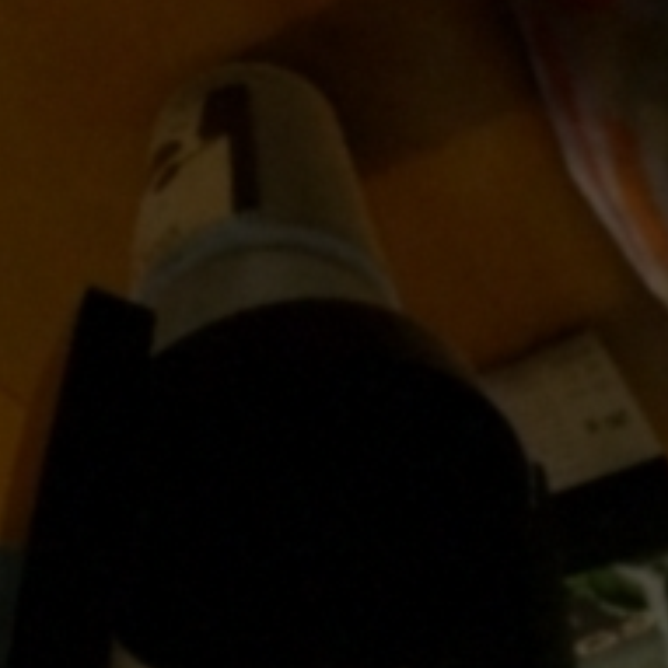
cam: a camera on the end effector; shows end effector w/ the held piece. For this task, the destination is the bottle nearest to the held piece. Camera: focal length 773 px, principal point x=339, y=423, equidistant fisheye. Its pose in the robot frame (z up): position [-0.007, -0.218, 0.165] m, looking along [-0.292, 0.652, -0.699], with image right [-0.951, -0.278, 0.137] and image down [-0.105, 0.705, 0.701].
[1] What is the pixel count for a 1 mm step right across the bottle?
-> 6.7
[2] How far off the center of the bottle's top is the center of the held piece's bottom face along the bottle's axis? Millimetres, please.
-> 35.0 mm
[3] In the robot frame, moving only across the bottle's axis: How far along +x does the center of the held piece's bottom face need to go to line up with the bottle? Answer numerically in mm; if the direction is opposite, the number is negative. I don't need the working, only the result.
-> -1.4
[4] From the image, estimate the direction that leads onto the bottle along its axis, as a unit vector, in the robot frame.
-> [0.00, 0.00, -1.00]
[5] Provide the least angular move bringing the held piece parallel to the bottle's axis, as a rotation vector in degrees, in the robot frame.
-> [-11, 4, 0]
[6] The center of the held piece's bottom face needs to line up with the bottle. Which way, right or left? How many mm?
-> Left, 1.9 mm
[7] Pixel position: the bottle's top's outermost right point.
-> x=406, y=340
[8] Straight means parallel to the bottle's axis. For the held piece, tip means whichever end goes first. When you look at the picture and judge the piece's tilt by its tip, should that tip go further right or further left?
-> The tip should go further right.
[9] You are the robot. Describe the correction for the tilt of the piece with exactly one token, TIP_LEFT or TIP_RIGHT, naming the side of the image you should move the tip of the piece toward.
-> TIP_RIGHT
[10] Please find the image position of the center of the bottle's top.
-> x=265, y=356
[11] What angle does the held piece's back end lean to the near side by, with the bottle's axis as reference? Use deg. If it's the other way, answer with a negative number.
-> 9.1
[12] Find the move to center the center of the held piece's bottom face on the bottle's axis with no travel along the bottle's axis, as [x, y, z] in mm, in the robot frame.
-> [-1.4, 10.7, 0.0]
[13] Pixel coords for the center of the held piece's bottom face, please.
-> x=296, y=487
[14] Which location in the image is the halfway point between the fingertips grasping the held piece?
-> x=301, y=415
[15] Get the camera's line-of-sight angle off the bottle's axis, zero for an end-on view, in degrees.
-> 39.9 degrees
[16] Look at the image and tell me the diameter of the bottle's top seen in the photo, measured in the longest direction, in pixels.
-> 284 px
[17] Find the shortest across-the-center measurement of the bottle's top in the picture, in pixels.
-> 218 px
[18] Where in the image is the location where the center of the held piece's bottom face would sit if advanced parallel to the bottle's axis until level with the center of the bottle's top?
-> x=272, y=297
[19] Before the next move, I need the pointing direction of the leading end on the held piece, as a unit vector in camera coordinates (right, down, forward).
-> [-0.25, -0.56, 0.79]
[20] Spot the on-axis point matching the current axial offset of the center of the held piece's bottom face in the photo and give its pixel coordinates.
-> x=286, y=546
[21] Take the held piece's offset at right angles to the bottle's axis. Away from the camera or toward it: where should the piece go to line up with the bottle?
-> Away from it
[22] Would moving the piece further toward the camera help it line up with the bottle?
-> No
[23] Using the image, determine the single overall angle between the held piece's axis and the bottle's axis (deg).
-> 11.5 degrees
